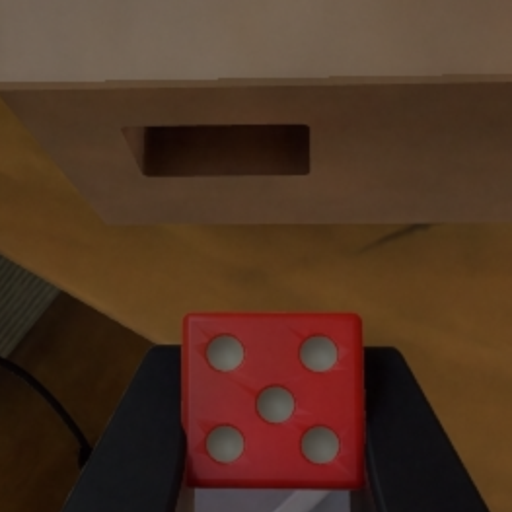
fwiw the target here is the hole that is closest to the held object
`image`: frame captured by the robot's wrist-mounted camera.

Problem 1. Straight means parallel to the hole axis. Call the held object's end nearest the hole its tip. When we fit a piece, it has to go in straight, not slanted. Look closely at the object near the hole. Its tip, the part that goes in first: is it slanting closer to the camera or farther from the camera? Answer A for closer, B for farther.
A

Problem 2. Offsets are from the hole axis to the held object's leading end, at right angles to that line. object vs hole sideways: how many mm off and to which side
5.3 mm, right

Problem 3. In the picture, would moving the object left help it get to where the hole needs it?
Yes

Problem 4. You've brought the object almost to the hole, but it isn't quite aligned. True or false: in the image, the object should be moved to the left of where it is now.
True

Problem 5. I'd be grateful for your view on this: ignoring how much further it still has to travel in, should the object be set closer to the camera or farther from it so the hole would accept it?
farther

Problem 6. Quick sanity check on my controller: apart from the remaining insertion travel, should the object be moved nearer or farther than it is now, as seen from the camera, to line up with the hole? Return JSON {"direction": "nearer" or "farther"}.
{"direction": "farther"}
